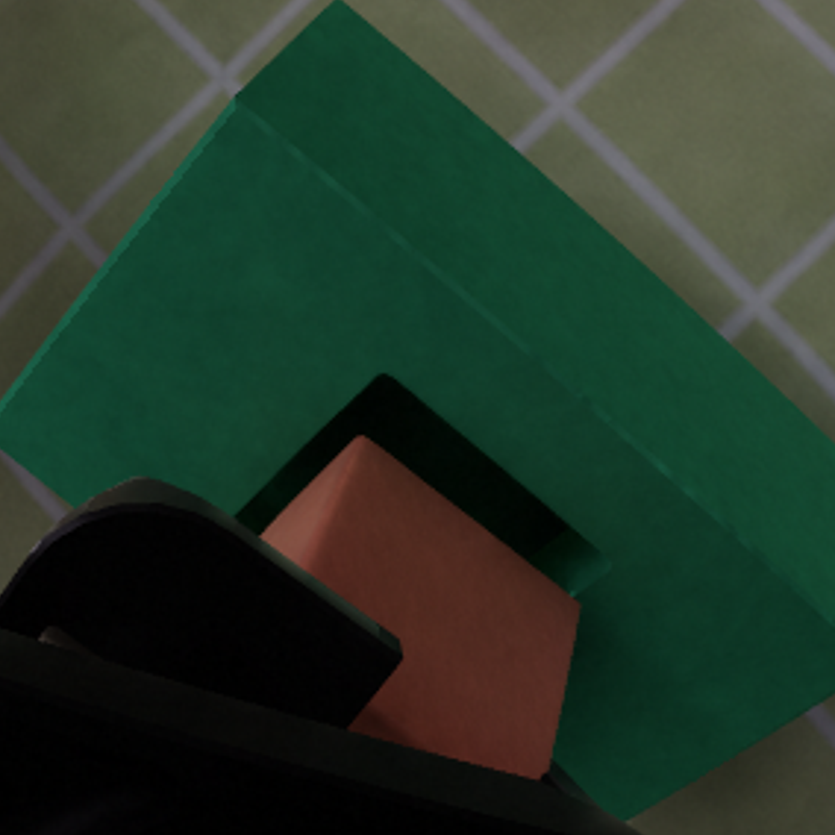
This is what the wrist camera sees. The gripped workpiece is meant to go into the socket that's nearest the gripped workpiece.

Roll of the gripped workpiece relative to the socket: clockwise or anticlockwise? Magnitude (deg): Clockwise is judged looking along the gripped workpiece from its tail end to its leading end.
2 degrees anticlockwise
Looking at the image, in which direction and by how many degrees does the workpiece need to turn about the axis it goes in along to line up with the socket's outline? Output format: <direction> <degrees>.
clockwise 2
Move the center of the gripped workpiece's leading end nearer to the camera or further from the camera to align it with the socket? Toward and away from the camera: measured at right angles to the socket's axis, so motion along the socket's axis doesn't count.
nearer
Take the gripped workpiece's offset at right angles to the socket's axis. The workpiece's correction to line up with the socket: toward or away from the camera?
Toward
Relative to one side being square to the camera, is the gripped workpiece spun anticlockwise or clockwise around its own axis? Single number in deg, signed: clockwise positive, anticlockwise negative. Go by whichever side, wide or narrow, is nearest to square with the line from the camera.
22
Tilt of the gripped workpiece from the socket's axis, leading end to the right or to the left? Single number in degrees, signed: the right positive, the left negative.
0
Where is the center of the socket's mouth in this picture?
(403, 554)
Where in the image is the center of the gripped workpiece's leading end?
(387, 600)
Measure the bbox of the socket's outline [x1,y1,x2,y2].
[204, 368, 616, 709]
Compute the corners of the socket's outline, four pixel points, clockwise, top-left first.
(204, 543), (382, 368), (616, 564), (420, 709)
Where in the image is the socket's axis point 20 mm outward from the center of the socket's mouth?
(363, 663)
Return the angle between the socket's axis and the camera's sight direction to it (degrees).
40
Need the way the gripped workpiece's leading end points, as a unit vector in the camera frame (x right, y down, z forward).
[0.25, -0.53, 0.81]
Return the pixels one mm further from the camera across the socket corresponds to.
6.3
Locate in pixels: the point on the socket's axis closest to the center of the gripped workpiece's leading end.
(401, 560)
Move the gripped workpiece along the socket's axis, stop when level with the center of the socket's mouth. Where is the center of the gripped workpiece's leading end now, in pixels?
(389, 594)
